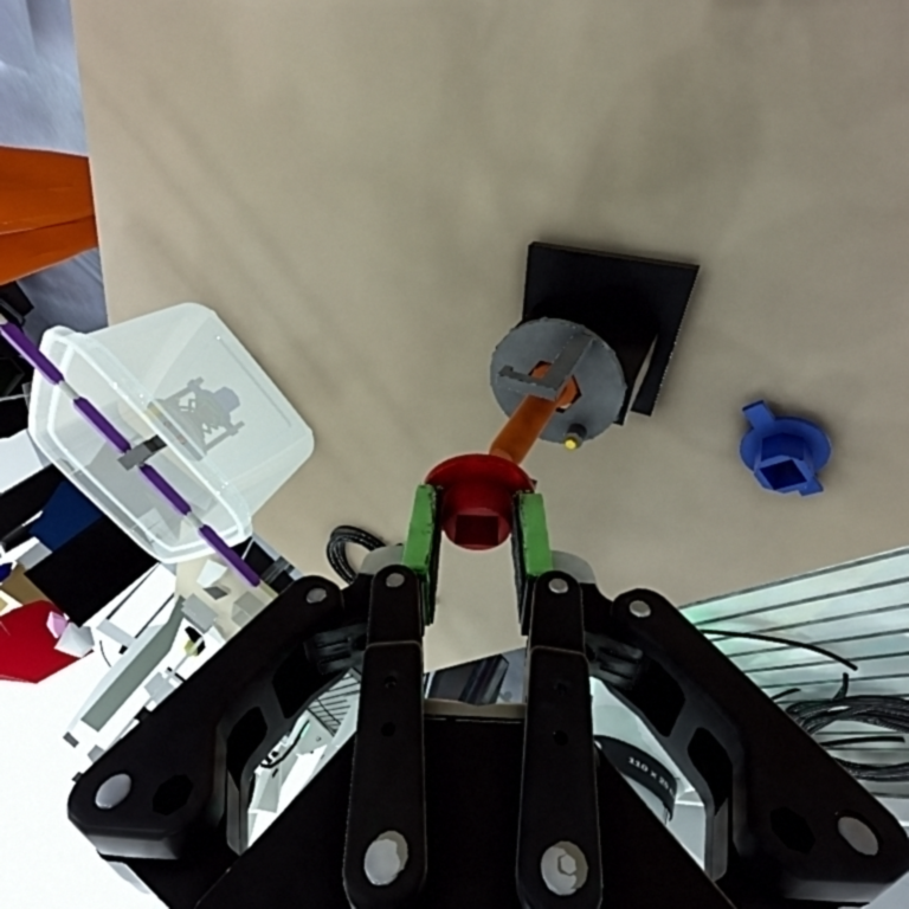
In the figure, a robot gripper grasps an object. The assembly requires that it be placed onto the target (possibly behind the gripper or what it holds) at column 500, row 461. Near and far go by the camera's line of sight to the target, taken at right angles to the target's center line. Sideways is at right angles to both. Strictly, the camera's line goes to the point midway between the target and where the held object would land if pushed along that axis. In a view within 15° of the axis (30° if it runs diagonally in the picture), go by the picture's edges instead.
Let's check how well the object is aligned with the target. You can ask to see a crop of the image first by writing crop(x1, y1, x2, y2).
crop(360, 410, 540, 590)
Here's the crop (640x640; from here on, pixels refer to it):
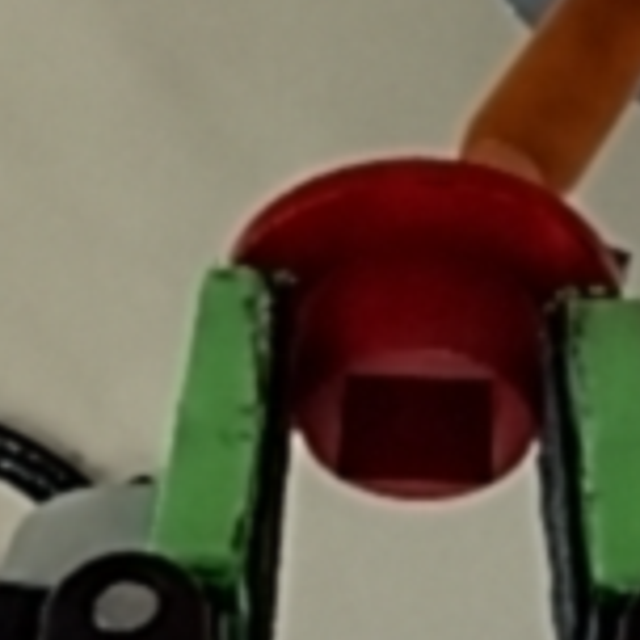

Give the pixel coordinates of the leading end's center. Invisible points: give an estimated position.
[420, 306]

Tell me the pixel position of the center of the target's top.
[502, 184]

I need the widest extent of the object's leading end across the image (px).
401

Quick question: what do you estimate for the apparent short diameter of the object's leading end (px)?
281

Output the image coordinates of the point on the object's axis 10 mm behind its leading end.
[418, 381]

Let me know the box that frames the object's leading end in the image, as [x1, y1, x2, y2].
[221, 153, 622, 436]

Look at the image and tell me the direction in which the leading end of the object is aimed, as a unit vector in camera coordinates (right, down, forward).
[0.06, -0.65, 0.76]

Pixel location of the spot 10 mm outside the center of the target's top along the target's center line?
[462, 241]

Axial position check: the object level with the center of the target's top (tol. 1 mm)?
no

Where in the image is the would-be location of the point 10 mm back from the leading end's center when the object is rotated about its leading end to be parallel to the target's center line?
[374, 373]

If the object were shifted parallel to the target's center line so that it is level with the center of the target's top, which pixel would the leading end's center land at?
[504, 183]

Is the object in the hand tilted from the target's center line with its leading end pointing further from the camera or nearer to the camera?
further

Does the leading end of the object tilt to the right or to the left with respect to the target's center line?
left
